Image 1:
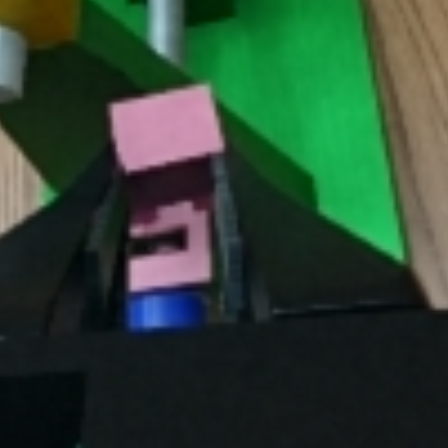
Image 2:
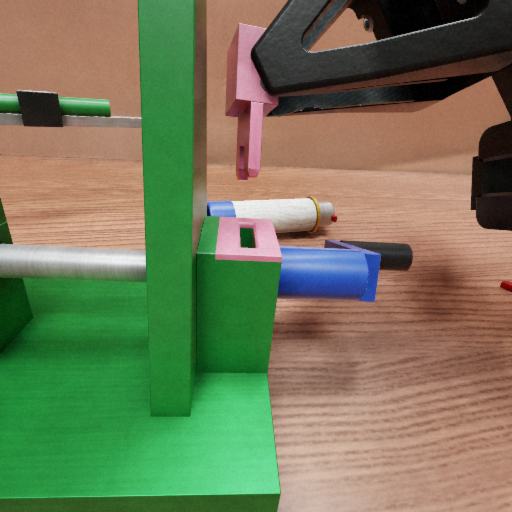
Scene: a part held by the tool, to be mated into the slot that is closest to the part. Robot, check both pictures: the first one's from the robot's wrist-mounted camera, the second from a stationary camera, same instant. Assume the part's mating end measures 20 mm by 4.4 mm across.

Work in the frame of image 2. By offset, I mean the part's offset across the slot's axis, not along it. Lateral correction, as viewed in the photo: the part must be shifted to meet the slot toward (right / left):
Right

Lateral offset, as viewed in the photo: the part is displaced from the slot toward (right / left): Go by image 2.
Left

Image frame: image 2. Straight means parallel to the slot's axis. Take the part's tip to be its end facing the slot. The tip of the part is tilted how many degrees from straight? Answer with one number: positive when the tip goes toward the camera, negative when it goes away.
+18°

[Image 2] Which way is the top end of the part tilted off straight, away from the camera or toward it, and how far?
Away from the camera, 18 degrees

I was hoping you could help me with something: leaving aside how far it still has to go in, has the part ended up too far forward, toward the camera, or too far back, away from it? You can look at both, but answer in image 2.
back
